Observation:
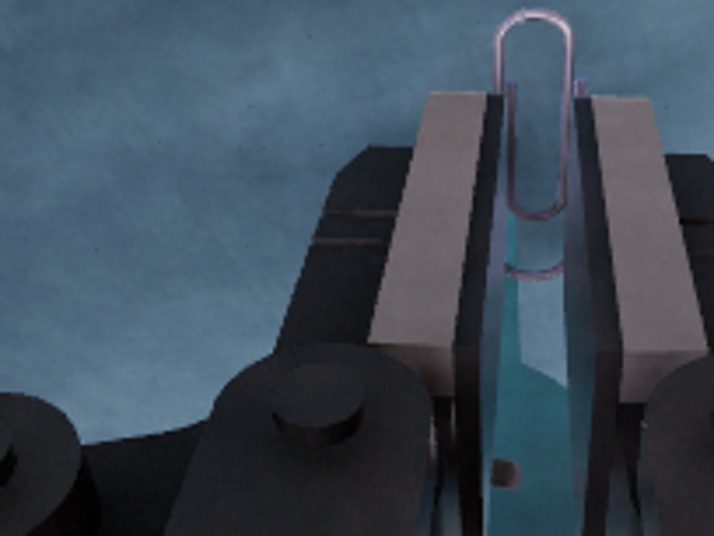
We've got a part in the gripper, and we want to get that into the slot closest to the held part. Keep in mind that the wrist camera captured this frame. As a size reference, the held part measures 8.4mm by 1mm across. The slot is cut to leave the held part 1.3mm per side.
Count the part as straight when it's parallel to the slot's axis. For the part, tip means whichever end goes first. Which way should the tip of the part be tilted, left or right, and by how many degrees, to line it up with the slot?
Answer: Left, 12 degrees
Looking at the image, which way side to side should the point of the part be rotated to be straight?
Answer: Left
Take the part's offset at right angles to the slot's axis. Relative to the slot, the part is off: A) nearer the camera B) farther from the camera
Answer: B
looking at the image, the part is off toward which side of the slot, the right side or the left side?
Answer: the right side
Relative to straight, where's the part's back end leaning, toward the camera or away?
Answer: It's leaning away from the camera.
